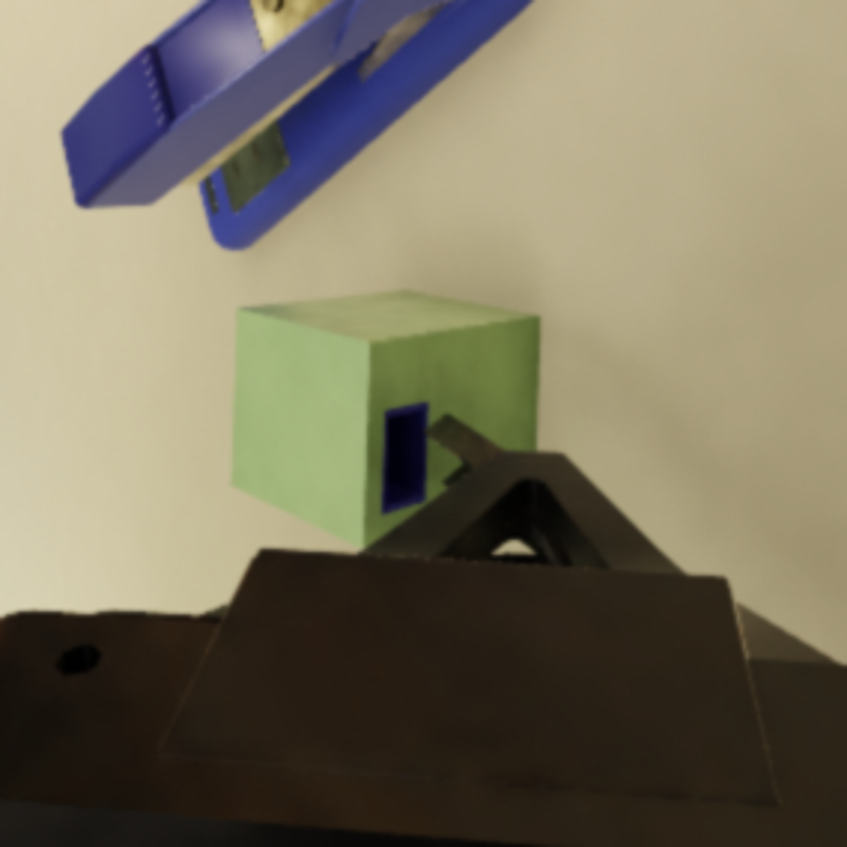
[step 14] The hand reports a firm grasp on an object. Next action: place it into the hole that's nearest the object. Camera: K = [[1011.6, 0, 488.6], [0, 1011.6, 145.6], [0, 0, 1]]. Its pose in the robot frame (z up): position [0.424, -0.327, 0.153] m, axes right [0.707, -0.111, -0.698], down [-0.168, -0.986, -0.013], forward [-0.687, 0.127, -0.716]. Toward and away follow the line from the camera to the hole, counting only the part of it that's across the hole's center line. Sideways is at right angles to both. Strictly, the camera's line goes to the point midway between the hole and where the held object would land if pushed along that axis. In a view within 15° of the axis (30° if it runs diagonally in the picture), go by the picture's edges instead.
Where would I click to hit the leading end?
[444, 448]
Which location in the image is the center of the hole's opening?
[405, 457]
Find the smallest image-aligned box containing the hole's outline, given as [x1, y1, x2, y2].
[384, 409, 425, 506]
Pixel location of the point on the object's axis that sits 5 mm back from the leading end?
[462, 460]
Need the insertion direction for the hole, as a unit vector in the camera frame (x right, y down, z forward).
[-0.72, -0.03, 0.70]
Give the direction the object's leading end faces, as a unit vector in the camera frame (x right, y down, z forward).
[-0.64, -0.19, 0.75]
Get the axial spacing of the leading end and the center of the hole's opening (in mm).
7.6
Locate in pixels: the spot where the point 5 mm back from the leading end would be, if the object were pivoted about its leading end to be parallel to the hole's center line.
[465, 455]
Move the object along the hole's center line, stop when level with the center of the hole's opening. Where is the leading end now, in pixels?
[415, 438]
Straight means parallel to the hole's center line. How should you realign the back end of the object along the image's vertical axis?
Tilt it up
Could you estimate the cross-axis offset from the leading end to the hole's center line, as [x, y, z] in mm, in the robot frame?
[-0.6, -2.8, 2.2]
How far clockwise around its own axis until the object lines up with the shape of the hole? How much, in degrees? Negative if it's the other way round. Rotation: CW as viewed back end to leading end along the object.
+29
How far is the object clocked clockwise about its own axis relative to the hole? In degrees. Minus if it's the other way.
-29
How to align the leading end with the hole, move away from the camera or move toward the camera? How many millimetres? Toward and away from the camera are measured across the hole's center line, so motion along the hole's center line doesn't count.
0.8 mm toward
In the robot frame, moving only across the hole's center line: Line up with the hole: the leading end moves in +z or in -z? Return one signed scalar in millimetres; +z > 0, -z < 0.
+2.2
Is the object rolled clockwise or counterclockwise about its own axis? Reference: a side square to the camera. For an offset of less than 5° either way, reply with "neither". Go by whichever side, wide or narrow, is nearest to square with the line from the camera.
clockwise
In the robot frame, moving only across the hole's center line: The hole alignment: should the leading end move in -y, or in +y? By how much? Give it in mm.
2.8 mm -y
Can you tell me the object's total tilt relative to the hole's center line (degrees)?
11
